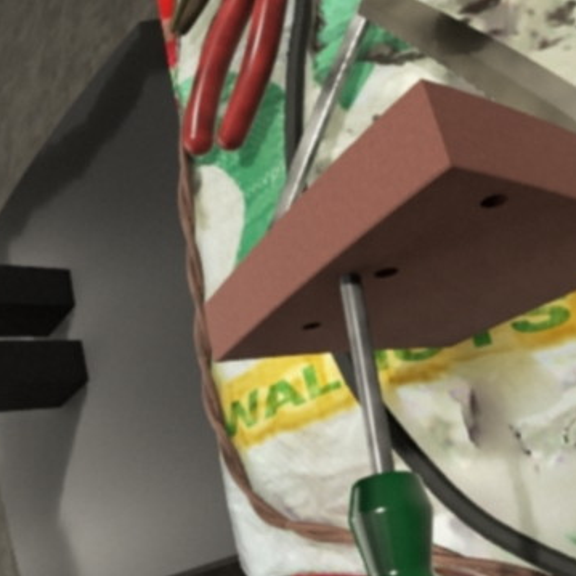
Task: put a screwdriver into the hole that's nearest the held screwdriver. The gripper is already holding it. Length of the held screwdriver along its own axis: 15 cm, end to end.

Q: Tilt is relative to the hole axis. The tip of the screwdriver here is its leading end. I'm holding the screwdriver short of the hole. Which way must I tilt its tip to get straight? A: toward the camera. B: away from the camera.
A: A
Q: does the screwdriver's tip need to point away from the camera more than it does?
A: no
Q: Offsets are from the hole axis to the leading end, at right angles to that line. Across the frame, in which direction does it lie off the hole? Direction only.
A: left
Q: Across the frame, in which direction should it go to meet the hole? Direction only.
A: right
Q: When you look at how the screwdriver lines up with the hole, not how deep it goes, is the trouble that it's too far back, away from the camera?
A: No
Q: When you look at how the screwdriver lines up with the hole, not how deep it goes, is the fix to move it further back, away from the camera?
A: Yes
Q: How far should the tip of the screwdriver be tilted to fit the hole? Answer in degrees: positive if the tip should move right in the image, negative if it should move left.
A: -2°
